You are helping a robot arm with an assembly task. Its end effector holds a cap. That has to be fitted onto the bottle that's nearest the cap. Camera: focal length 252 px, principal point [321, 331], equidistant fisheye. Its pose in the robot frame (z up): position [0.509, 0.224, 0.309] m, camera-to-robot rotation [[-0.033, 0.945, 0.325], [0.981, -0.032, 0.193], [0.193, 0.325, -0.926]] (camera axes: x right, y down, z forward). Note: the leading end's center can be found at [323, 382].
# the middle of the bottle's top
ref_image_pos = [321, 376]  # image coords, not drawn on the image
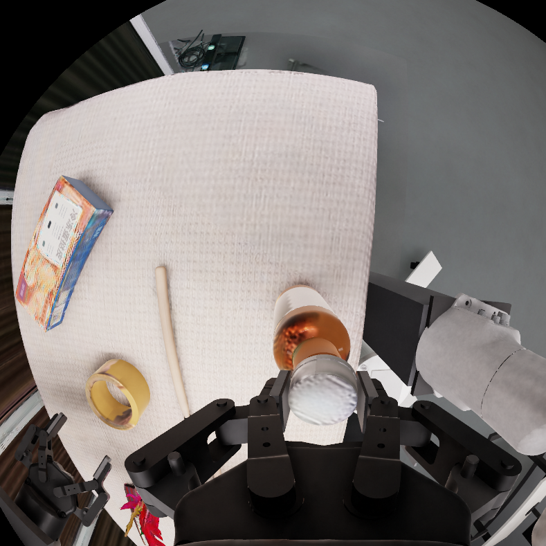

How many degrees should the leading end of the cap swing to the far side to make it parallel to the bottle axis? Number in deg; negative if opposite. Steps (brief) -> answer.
Leading end at [323, 382]
10 mm back along its center line: [323, 392]
If it were straight, that would be at [327, 391]
The difference has a component of 0.4 px to the far side
At about 1.39 px/mm, that's 0.4 / 1.39 = 0.3 mm
Its rear end leans asin(0.3 / 10) = 2° that way, so its leading end points to the near side
=> 2
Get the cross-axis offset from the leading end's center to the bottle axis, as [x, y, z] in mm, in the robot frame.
[0.0, 0.0, 0.0]
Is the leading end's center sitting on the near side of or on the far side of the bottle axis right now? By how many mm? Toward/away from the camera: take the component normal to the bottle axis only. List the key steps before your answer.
Leading end at [323, 382], bottle at [321, 376]
Gap along the axis ≈ 7.7 mm
Pushed straight on, it lands at [321, 376]
Its miss has a component of 0.0 px to the near side
Scale that way ≈ 1.32 px/mm
Offset = 0.0 / 1.32 = 0.0 mm
=> 0.0 mm
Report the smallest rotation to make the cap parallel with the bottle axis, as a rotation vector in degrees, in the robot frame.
[-11, -6, 0]
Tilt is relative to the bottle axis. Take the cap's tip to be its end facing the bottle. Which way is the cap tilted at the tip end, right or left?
Right
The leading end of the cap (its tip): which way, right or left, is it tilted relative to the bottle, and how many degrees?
Right, 13°
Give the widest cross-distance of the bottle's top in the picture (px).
53
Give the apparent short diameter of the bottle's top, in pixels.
45
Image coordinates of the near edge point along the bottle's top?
[312, 354]
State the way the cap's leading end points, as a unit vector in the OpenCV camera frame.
[0.01, -0.43, 0.90]
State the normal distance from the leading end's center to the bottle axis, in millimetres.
0.0
